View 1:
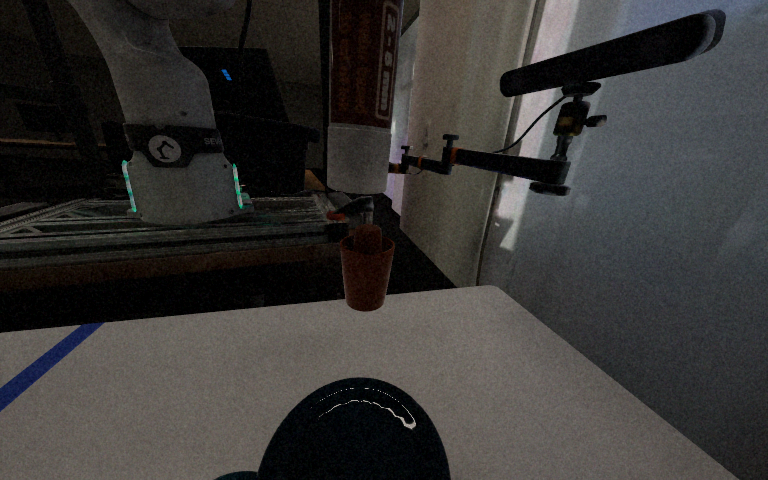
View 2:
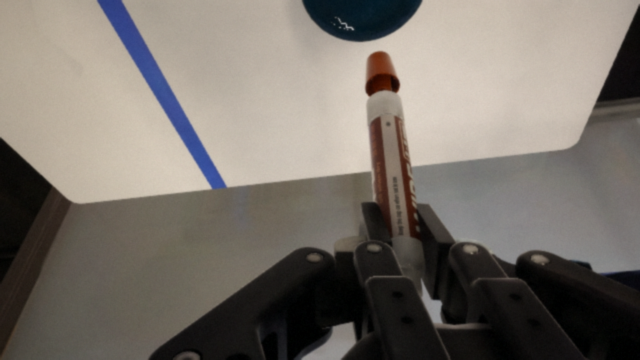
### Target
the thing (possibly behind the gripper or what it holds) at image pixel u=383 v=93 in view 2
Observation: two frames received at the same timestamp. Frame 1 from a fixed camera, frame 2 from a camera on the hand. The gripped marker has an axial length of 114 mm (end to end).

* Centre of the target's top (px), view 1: (368, 227)
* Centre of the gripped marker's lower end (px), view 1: (357, 188)
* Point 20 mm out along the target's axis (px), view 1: (371, 164)
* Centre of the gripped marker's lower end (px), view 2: (383, 104)
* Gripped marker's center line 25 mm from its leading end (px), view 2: (387, 140)
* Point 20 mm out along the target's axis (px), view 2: (387, 119)
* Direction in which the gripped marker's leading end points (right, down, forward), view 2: [0.02, -0.79, 0.61]
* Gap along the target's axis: 13.1 mm
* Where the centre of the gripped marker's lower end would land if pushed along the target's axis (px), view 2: (381, 87)
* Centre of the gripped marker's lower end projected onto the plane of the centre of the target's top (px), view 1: (356, 228)
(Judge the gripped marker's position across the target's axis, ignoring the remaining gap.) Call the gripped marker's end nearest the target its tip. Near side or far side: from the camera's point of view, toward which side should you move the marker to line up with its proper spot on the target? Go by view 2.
Far side
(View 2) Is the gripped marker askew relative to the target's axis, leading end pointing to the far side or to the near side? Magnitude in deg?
2 deg to the near side
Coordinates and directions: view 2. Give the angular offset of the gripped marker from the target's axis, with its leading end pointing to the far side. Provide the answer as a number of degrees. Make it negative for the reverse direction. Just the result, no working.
-2
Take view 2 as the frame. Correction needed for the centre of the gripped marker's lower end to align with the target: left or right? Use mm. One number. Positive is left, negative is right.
-0.6
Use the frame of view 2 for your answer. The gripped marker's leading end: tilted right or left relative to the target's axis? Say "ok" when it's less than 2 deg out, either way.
ok
